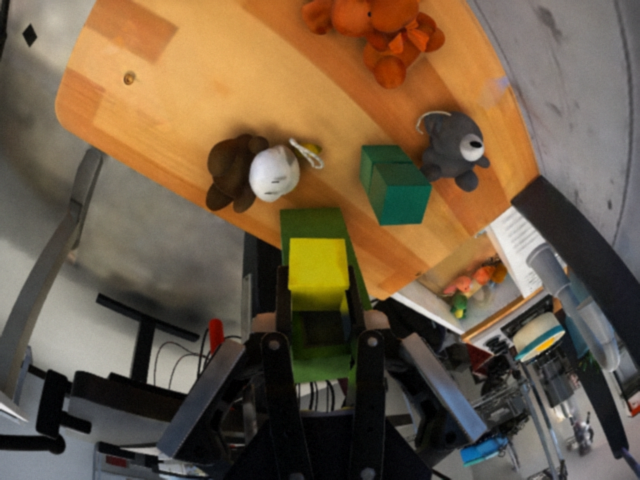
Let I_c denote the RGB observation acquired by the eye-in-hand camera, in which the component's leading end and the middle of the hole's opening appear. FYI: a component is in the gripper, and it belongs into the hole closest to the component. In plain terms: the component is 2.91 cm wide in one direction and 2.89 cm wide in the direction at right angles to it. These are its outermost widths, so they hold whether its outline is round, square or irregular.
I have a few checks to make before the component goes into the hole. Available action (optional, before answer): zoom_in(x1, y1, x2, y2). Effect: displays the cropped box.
zoom_in(230, 210, 420, 400)
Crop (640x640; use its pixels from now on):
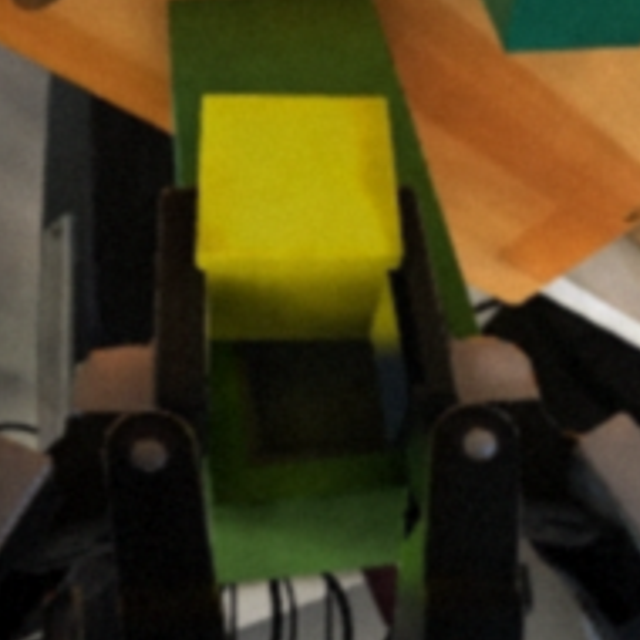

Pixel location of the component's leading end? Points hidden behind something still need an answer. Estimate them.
(288, 264)

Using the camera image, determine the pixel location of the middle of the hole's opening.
(347, 356)

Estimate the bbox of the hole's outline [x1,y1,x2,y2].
[234, 267, 468, 457]

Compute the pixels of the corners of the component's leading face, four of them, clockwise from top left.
(206, 193), (366, 194), (377, 339), (202, 340)

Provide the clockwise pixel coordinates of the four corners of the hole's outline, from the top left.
(234, 283), (422, 267), (468, 431), (257, 457)

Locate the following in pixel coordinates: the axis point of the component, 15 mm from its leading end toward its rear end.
(292, 220)

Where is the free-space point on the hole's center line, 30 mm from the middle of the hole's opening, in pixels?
(368, 247)

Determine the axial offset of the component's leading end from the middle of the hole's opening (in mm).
5

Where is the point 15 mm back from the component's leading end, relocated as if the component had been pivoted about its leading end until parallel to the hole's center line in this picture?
(293, 208)

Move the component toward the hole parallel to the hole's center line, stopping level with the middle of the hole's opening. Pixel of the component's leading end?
(287, 279)

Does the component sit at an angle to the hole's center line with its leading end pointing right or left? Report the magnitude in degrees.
0.8° left

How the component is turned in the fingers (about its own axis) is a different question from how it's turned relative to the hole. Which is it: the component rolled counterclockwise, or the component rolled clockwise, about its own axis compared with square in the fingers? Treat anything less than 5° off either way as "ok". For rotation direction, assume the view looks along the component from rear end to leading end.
ok

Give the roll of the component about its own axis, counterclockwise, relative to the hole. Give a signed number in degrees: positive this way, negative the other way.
-6.1

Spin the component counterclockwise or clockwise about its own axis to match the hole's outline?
counterclockwise

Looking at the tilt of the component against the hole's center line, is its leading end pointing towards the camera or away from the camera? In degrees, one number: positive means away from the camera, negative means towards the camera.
+8.7

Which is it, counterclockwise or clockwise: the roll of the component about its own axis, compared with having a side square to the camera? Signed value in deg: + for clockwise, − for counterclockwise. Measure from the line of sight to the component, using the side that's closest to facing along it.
-6.3

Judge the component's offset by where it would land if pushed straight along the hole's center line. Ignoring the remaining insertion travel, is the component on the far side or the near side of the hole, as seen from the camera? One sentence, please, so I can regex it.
It is on the far side.

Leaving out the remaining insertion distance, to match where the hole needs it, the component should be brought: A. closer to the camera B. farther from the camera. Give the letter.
A
